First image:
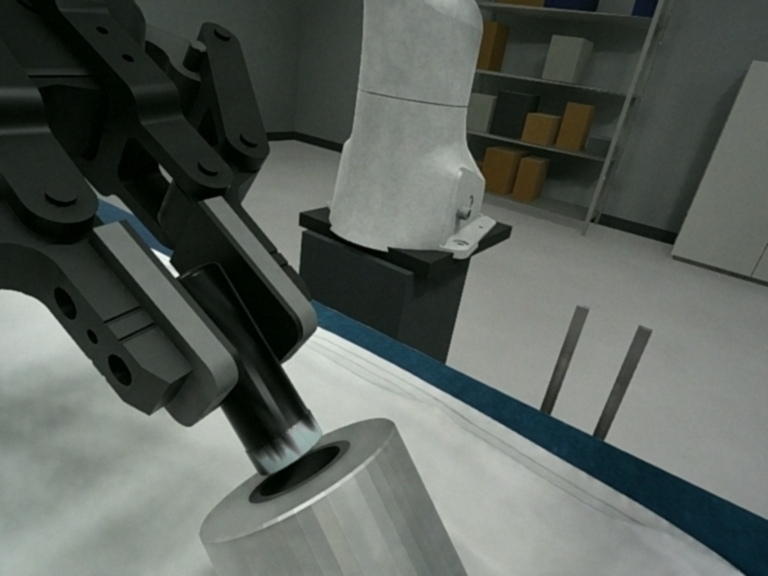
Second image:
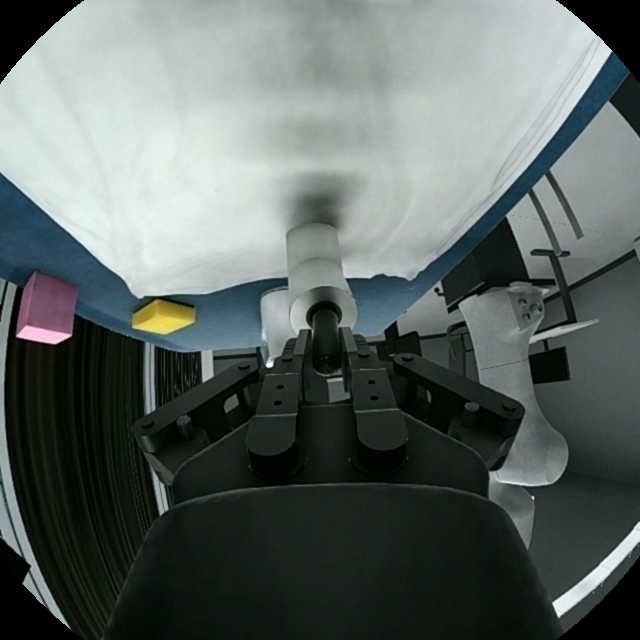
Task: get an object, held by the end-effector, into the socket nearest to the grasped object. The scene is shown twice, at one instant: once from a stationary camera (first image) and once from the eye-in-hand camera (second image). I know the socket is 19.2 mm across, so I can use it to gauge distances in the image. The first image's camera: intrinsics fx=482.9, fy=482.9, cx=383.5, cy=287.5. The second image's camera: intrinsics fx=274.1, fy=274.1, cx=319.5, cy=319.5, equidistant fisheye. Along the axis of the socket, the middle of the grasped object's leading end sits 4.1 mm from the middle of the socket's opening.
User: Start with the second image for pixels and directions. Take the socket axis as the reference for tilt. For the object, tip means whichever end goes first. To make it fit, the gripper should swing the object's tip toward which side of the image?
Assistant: Left
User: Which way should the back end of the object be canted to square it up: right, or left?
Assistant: It should be canted right.
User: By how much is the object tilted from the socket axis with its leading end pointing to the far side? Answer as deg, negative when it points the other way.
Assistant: 1
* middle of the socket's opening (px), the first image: (300, 469)
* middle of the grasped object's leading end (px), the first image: (291, 452)
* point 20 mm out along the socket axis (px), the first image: (260, 387)
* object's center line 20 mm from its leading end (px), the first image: (244, 374)
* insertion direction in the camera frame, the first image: [0.43, 0.90, -0.01]
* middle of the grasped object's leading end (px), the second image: (325, 319)
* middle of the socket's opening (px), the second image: (324, 316)
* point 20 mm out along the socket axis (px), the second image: (328, 334)
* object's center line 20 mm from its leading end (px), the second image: (325, 338)
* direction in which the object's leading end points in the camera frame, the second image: [-0.01, -0.54, 0.84]
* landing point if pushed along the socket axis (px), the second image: (324, 316)
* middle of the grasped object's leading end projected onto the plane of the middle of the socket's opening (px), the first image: (299, 469)
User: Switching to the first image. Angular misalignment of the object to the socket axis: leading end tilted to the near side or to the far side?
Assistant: far side
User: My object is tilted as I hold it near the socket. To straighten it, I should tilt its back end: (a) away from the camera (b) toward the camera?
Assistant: a
